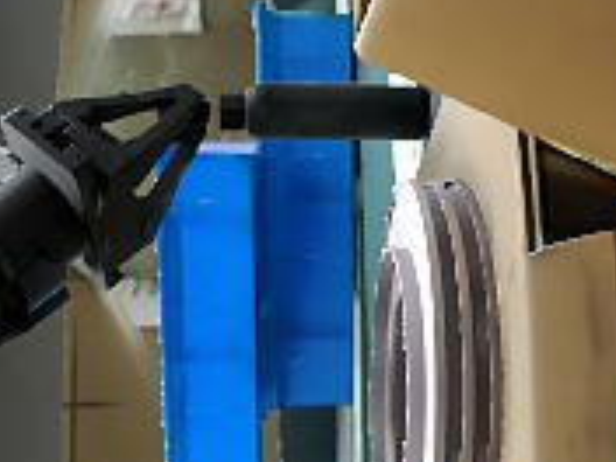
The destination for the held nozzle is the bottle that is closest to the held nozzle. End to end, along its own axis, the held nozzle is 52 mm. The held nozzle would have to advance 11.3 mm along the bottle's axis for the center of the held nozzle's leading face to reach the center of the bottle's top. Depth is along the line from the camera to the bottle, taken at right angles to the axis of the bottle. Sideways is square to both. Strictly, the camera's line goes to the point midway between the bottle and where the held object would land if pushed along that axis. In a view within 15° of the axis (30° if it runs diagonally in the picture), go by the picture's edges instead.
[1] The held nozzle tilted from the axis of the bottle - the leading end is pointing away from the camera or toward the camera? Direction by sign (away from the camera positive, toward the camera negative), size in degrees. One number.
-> -20.7

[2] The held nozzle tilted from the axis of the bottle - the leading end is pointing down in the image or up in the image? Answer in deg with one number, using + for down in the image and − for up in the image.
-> +17.8

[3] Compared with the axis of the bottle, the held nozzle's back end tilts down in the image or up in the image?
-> Up

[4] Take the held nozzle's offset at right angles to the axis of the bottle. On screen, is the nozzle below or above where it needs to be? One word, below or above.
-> below

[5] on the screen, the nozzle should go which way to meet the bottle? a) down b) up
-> b

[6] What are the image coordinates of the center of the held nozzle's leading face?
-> (200, 118)

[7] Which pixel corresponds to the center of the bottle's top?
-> (219, 112)

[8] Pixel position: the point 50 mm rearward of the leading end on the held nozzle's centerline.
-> (123, 95)

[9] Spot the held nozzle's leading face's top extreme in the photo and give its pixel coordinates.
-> (206, 96)

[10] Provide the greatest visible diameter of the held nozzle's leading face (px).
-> 46 px

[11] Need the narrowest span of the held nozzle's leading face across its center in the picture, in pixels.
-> 18 px

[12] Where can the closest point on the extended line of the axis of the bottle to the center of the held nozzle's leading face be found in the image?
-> (198, 112)

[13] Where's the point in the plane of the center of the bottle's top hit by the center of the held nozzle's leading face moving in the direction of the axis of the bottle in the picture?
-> (221, 118)

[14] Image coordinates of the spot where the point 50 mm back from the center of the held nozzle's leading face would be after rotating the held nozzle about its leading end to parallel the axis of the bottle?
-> (110, 121)
